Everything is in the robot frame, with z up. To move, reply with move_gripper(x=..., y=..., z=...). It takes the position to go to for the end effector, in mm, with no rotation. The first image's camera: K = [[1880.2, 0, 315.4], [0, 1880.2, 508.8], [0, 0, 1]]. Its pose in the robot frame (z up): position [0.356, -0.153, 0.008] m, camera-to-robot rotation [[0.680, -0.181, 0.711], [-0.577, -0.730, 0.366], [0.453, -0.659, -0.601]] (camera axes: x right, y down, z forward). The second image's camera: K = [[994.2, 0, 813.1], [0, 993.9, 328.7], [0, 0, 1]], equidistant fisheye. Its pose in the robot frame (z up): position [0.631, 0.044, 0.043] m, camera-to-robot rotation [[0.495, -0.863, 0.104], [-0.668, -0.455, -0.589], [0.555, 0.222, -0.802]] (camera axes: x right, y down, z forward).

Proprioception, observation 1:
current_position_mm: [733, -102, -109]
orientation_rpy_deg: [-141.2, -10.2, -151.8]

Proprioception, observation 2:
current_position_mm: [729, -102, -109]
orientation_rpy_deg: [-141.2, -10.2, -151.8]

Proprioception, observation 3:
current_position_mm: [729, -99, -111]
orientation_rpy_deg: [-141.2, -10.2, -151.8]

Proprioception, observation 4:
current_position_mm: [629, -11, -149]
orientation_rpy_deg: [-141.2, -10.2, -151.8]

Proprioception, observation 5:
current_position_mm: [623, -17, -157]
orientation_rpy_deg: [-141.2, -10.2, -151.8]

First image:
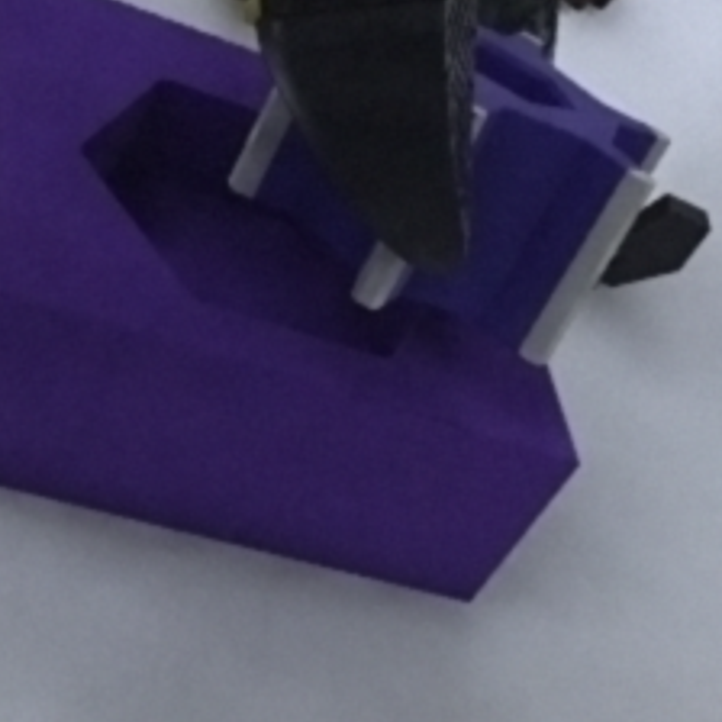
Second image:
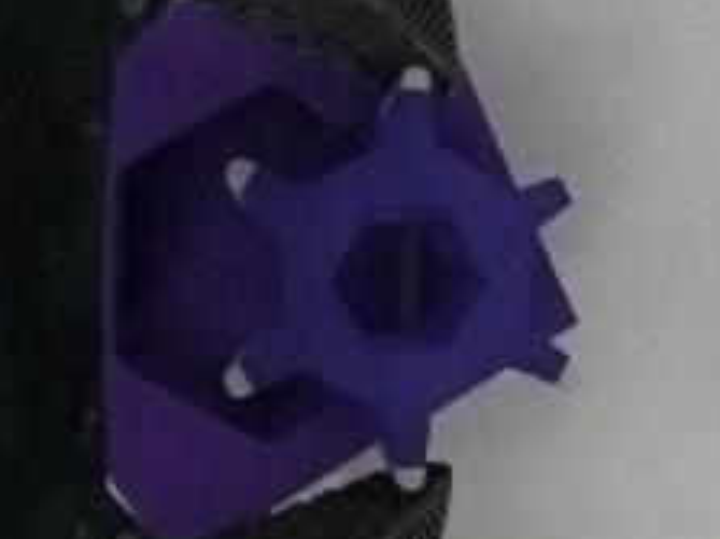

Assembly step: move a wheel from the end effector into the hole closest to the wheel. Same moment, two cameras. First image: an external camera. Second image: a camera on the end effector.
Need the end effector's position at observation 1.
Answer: [733, -102, -109]

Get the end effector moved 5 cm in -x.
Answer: move_gripper(x=573, y=-17, z=-157)

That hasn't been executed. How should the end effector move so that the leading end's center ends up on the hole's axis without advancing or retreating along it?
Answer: move_gripper(x=612, y=4, z=-157)
